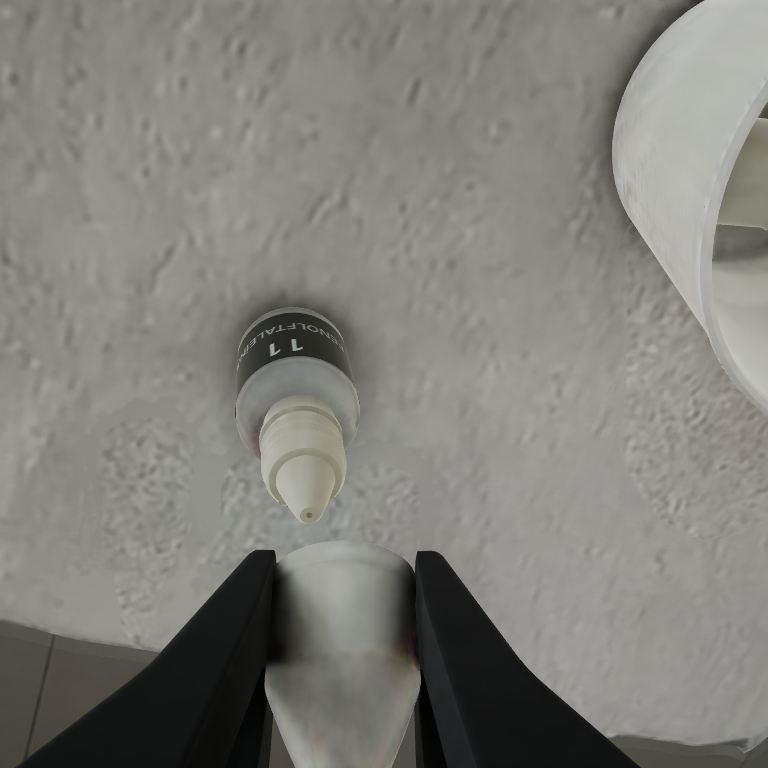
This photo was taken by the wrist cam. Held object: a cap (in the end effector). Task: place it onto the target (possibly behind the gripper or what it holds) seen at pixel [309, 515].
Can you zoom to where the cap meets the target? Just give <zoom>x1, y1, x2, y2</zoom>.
<zoom>40, 298, 510, 768</zoom>
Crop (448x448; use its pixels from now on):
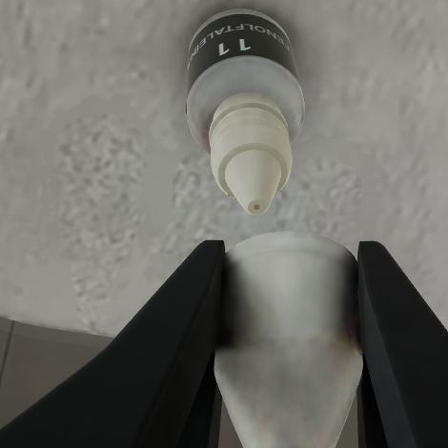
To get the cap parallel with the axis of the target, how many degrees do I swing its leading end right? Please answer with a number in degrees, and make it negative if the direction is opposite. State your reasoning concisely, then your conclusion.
Leading end at (287, 270)
20 mm back along its center line: (289, 415)
If it were straight, that would be at (299, 384)
The difference has a component of 11.5 px left
At about 8.53 px/mm, that's 11.5 / 8.53 = 1.3 mm
Its tail end leans asin(1.3 / 20) = 4° that way, so its leading end points right
=> -4
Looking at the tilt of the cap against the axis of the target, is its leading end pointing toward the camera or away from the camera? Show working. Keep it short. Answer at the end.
Leading end at (287, 270)
20 mm back along its center line: (289, 415)
If it were straight, that would be at (299, 384)
The difference has a component of 37.5 px away from the camera
At about 6.08 px/mm, that's 37.5 / 6.08 = 6.2 mm
Its tail end leans asin(6.2 / 20) = 18° that way, so its leading end points toward the camera
=> toward
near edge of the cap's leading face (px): (283, 229)
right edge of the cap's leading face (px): (358, 268)
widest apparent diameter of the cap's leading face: 142 px
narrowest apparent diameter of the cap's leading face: 77 px
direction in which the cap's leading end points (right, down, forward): [-0.05, -0.71, 0.71]
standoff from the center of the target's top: 15.3 mm
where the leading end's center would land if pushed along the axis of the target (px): (281, 205)
